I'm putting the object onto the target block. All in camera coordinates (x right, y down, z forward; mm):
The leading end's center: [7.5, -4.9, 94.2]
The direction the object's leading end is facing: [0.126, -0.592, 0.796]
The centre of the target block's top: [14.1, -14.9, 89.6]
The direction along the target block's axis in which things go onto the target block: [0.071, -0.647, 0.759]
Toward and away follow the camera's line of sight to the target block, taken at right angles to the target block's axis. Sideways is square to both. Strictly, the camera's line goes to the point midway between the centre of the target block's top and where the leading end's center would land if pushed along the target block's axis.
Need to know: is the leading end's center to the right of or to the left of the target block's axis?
Left
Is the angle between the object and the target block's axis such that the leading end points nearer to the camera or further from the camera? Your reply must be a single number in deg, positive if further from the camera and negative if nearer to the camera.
4
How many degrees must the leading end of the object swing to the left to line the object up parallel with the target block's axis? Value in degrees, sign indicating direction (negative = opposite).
3
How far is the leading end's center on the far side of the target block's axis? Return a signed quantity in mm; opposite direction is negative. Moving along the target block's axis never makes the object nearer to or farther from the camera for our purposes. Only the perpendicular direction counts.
9.9
